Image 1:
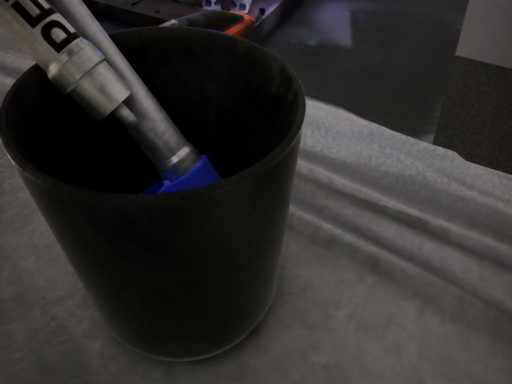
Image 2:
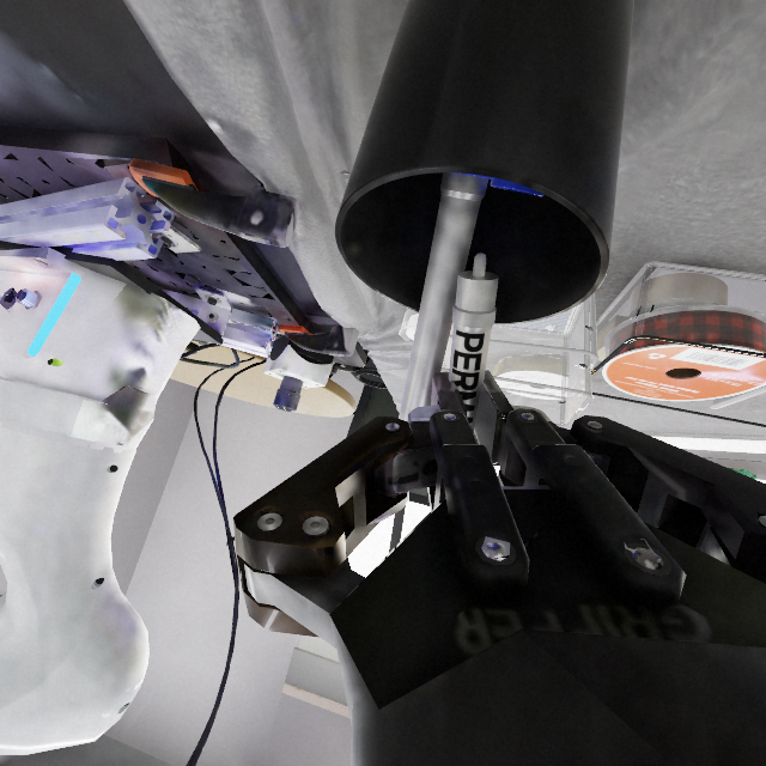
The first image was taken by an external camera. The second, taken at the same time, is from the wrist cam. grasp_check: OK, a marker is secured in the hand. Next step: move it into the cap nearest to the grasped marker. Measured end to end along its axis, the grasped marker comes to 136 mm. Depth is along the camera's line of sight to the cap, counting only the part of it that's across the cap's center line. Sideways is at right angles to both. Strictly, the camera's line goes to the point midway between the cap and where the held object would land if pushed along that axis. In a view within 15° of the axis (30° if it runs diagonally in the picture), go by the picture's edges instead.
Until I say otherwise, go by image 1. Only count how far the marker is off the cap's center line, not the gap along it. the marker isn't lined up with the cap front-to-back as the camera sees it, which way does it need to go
back, away from the camera
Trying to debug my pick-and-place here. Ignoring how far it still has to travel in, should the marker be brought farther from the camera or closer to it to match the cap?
Farther
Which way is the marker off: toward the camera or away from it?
Toward the camera, 5 mm.
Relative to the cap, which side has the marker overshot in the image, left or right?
Right
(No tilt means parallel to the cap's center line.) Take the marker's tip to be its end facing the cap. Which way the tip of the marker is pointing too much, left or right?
It points too much to the right.
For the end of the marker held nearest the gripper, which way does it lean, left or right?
left
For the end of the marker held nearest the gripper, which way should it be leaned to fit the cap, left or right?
right
